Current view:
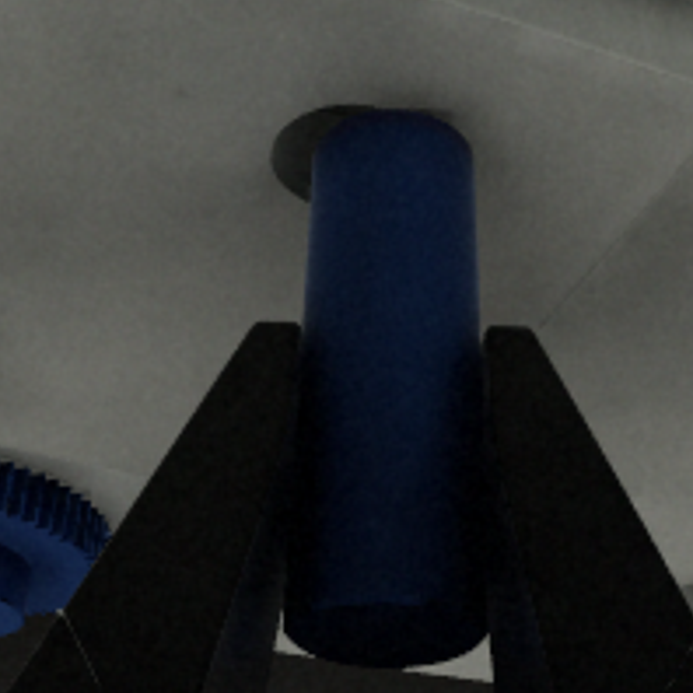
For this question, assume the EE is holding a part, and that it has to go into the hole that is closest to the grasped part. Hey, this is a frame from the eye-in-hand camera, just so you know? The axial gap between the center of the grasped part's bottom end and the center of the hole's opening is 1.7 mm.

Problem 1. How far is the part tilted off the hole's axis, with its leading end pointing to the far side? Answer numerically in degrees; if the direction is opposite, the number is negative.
+1

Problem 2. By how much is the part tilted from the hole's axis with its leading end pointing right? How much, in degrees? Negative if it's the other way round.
0

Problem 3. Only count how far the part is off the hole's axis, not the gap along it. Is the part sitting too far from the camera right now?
No

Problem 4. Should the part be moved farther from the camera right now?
Yes
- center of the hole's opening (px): [353, 161]
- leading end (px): [393, 161]
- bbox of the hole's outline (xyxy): [271, 105, 436, 212]
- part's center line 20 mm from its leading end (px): [391, 326]
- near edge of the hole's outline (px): [354, 105]
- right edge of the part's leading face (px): [474, 163]
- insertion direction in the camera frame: [0.05, -0.84, 0.53]
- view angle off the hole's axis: 50°
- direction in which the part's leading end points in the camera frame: [0.04, -0.83, 0.55]
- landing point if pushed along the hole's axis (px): [393, 148]
